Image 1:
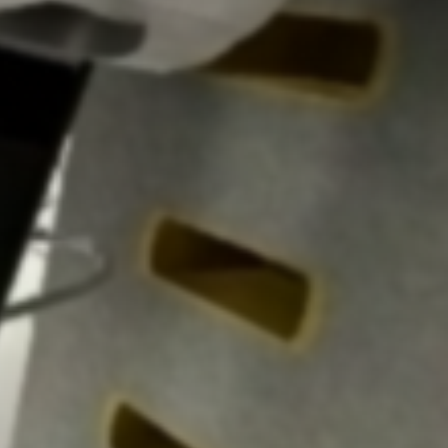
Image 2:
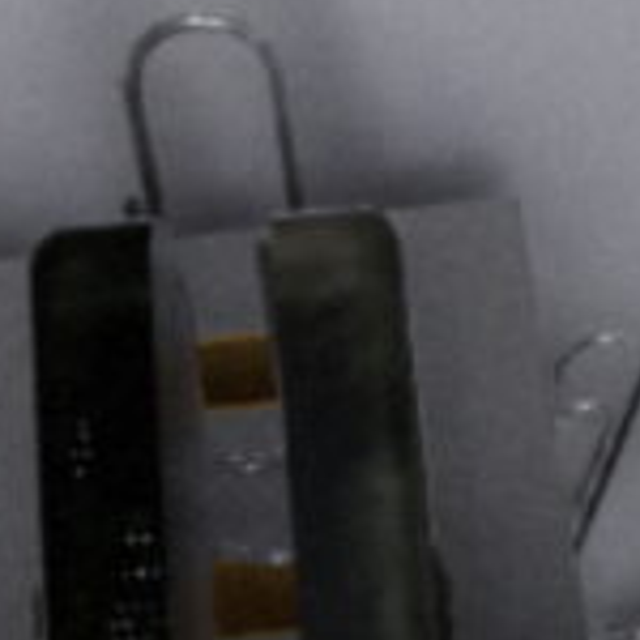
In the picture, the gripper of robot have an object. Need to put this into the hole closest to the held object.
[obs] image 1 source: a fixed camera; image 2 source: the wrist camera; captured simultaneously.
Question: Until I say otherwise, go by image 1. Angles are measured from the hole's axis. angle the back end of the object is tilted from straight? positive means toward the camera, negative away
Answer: -7°
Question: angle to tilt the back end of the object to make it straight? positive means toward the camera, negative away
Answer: +7°
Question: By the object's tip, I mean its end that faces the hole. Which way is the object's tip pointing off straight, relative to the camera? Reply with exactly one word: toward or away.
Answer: toward
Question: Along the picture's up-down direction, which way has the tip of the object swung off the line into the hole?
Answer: Upward
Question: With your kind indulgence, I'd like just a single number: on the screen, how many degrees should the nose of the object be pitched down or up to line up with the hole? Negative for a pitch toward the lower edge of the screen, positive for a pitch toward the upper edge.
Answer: -14°
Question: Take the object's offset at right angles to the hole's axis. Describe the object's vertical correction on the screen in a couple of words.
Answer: Move it down
